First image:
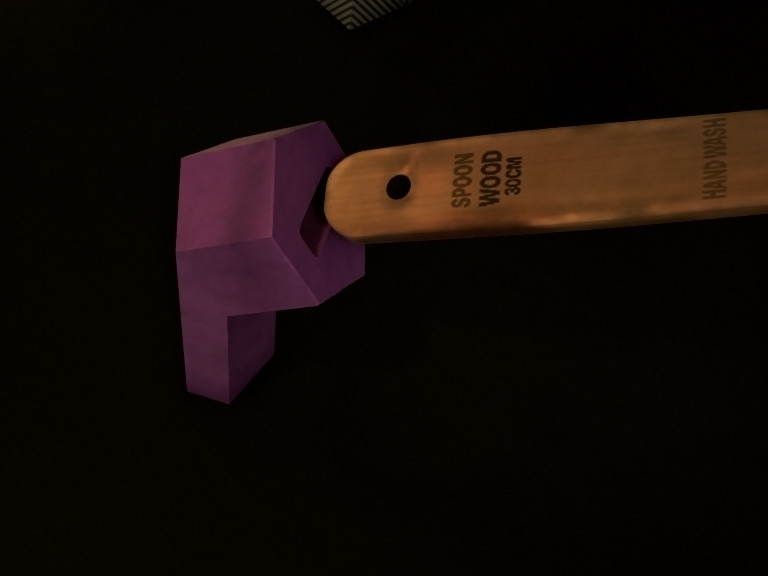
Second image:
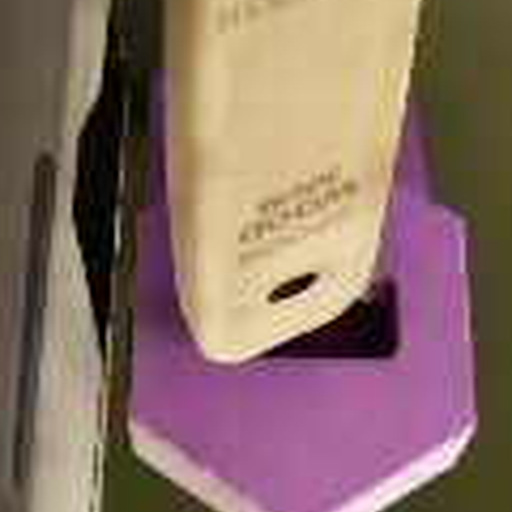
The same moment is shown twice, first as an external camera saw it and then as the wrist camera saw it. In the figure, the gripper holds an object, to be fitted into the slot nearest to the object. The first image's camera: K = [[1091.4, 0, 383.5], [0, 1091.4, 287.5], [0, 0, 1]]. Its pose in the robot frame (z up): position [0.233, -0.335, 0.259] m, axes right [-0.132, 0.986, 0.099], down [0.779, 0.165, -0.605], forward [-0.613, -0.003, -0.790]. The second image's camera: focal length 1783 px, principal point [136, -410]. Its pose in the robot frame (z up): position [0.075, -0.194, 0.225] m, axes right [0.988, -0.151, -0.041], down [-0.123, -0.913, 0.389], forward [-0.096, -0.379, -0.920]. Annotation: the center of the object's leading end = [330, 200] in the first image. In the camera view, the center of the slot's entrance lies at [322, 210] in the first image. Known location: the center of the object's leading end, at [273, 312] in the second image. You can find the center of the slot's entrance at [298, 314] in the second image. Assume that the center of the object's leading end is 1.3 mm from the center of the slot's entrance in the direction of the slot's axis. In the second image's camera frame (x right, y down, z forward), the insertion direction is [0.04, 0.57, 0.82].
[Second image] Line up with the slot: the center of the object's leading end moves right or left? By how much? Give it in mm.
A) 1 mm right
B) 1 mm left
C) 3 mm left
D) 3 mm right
D
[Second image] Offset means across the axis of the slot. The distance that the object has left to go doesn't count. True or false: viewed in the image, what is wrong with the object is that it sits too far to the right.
False
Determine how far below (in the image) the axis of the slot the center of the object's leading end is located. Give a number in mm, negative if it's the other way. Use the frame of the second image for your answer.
0
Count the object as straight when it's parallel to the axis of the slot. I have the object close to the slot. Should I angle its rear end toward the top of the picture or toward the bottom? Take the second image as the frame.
Bottom
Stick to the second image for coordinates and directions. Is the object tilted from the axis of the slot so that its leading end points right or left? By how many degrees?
left, 1°
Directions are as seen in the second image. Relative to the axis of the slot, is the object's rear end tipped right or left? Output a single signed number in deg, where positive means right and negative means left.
1
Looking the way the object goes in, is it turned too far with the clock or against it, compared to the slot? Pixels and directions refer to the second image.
Against it
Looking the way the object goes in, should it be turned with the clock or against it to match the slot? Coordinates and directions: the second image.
With it
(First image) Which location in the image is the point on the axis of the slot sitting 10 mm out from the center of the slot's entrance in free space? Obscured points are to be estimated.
[358, 204]
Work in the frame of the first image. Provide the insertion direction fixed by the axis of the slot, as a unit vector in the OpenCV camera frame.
[-0.86, 0.10, 0.49]
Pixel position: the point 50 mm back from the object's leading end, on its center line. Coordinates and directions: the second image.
[288, 150]
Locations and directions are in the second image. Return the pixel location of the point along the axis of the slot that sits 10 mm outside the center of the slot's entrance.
[301, 293]
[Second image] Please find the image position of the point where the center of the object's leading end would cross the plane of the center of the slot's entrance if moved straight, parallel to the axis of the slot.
[273, 315]
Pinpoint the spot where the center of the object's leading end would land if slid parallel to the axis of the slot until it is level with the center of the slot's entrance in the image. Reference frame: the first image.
[325, 201]
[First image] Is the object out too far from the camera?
Yes
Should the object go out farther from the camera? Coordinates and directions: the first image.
No
